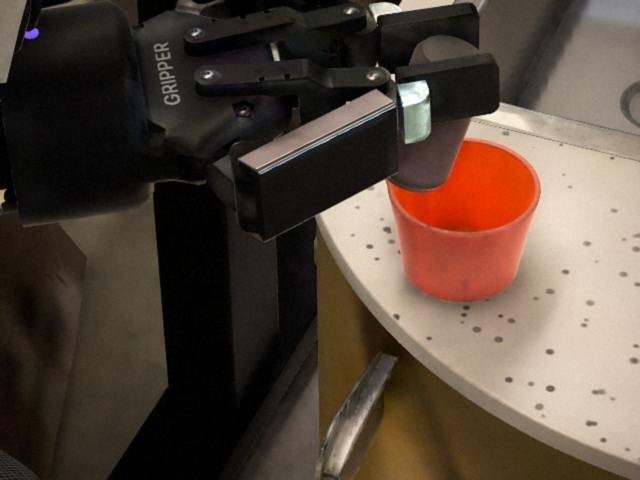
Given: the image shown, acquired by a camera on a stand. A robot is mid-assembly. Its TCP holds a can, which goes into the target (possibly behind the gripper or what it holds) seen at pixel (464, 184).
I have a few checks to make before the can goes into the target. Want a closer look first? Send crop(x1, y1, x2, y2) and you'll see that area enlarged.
crop(180, 0, 570, 390)
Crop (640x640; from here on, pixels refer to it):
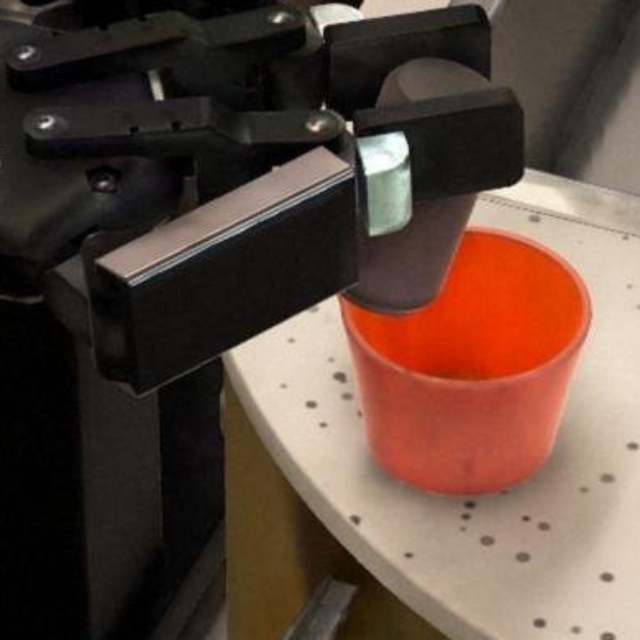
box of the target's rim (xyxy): [350, 230, 581, 379]

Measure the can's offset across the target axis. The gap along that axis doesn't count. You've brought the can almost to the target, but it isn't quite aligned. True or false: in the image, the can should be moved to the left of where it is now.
False

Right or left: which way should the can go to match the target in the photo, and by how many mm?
Right, 20 mm
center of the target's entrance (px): (466, 303)
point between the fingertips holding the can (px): (505, 86)
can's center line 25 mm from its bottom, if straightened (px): (380, 194)

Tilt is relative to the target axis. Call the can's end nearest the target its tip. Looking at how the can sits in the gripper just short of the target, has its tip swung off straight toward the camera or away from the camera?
Its tip has swung 4° toward the camera.
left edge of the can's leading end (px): (324, 268)
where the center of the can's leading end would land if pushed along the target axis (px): (375, 359)
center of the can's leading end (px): (377, 282)

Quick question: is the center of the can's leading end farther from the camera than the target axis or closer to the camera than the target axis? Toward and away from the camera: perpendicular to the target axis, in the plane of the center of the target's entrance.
closer

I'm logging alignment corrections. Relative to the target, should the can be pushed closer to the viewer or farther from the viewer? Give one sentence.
It should be pushed farther from the viewer.

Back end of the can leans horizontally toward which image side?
Right

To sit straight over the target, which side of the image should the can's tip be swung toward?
Right
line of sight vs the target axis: 50°
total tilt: 16°
